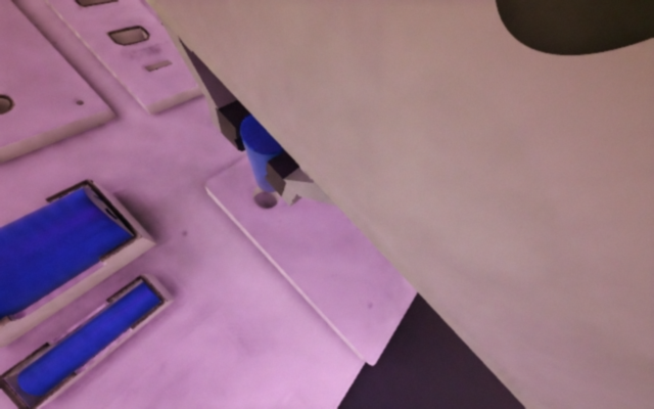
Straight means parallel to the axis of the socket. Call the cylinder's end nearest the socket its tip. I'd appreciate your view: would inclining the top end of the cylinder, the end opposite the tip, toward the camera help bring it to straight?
No
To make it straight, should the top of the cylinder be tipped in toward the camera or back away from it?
It should be tipped 9 degrees back away from the camera.
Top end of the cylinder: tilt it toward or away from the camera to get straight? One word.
away
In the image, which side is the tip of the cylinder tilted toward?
Right
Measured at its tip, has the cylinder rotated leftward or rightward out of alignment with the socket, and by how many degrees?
Rightward, 6°
